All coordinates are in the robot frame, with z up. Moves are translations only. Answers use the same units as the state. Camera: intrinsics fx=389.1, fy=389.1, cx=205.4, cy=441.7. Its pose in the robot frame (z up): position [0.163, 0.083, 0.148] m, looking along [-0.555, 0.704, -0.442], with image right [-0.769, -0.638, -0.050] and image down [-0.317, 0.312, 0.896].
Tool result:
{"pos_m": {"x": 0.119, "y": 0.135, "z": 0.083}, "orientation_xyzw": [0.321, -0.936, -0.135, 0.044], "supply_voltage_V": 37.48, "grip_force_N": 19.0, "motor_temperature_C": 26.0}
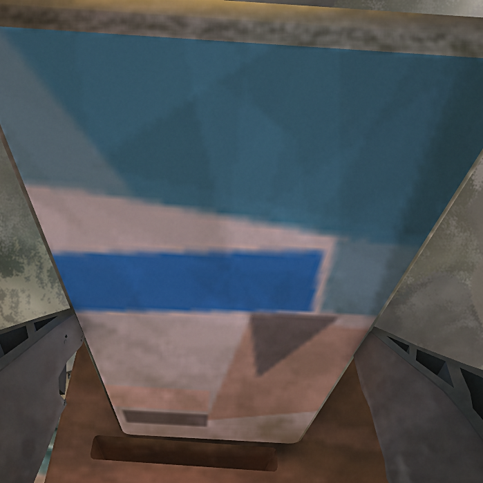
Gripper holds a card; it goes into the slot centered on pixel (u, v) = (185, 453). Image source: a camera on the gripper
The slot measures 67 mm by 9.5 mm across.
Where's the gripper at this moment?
{"x": 0.119, "y": 0.135, "z": 0.083}

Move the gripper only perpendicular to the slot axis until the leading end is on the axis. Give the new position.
{"x": 0.126, "y": 0.140, "z": 0.090}
